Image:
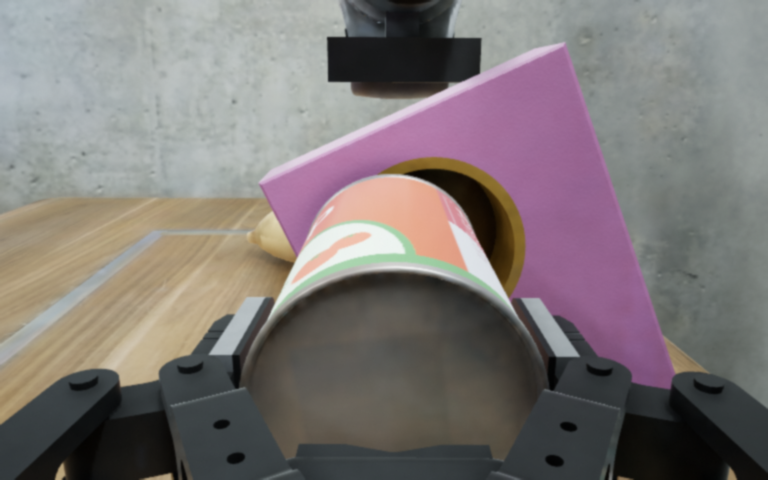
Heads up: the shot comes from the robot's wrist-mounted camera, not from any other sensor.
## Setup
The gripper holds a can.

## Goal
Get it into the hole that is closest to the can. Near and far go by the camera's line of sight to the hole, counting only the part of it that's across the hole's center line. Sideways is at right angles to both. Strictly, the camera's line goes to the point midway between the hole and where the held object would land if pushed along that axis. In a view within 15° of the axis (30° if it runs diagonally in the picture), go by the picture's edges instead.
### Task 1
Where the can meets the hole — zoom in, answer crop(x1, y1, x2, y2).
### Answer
crop(150, 60, 570, 480)
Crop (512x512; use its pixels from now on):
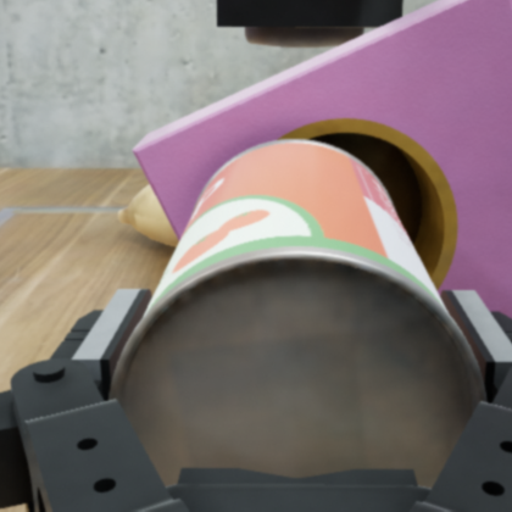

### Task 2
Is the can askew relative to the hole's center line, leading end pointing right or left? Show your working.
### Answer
Leading end at [294, 242]
50 mm back along its center line: [295, 308]
If it were straight, that would be at [309, 302]
The difference has a component of 15.7 px left
At about 4.09 px/mm, that's 15.7 / 4.09 = 3.8 mm
Its back end leans asin(3.8 / 50) = 4° that way, so its leading end points right
So: right

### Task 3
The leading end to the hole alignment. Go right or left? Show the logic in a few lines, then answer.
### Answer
Leading end at [294, 242], hole at [342, 236]
Gap along the axis ≈ 5.2 mm
Pushed straight in, it lands at [292, 237]
Its miss has a component of 46.8 px left
Scale that way ≈ 3.11 px/mm
Offset = 46.8 / 3.11 = 15.0 mm
So: right
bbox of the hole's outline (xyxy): [238, 132, 443, 331]
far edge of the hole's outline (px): [375, 324]
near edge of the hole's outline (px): [306, 139]
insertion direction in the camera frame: [-0.06, -0.26, 0.96]
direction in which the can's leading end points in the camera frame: [0.01, -0.29, 0.96]
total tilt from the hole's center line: 4°
